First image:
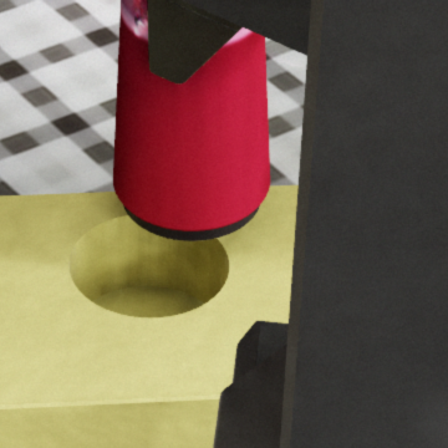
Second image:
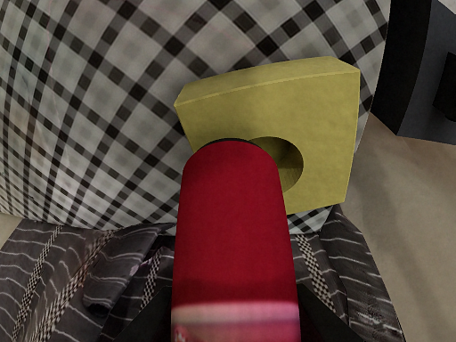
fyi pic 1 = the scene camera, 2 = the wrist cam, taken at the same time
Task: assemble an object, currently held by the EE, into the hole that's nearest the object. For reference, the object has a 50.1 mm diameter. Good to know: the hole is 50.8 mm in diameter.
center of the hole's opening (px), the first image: (149, 264)
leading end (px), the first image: (191, 198)
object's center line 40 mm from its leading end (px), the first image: (191, 97)
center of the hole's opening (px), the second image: (264, 171)
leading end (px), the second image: (230, 171)
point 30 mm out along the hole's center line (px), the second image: (272, 208)
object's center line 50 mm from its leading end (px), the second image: (233, 256)
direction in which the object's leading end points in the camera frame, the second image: [-0.02, -0.67, 0.75]
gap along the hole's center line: 11.2 mm
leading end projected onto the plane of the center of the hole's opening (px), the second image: (229, 158)
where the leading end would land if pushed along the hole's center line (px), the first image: (190, 225)
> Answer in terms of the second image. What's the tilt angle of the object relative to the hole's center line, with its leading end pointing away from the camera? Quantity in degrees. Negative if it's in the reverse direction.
-1
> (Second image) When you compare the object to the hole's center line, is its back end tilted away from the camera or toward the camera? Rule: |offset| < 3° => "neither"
neither
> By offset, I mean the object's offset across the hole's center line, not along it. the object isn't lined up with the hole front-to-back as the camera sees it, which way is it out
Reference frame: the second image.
forward, toward the camera
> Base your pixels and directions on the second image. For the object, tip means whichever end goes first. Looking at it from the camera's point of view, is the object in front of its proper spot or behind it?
front
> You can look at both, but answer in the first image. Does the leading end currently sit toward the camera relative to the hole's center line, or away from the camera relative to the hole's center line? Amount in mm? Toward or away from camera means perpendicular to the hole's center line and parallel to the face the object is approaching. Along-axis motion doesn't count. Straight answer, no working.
away, 20.0 mm
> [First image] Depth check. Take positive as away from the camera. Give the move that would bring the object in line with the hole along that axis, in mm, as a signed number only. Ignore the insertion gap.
-20.0
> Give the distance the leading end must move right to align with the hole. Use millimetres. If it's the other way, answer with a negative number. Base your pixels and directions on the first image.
-13.0
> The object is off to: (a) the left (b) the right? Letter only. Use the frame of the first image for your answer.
b
